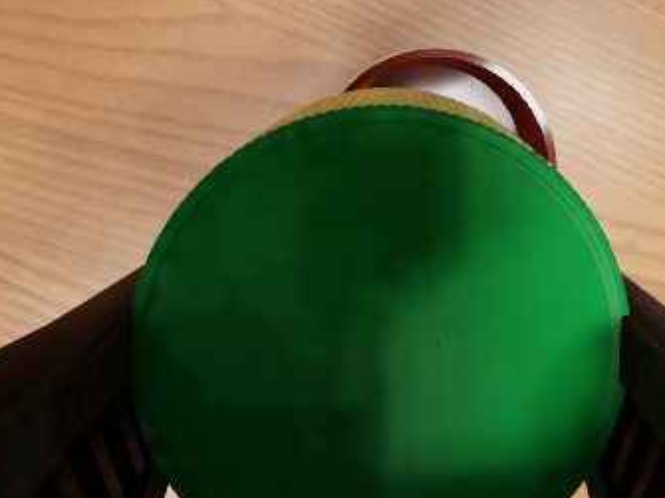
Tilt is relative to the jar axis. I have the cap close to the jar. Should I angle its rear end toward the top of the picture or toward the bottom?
Top

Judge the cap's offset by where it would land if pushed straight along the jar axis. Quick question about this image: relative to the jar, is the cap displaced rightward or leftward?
It's displaced leftward.

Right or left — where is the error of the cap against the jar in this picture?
Left

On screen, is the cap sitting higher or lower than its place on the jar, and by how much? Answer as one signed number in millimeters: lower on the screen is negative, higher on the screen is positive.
-14.4 mm

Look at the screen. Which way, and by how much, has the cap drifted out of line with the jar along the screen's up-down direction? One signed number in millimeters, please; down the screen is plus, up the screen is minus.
+14.4 mm

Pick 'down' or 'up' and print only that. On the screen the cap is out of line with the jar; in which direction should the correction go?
up
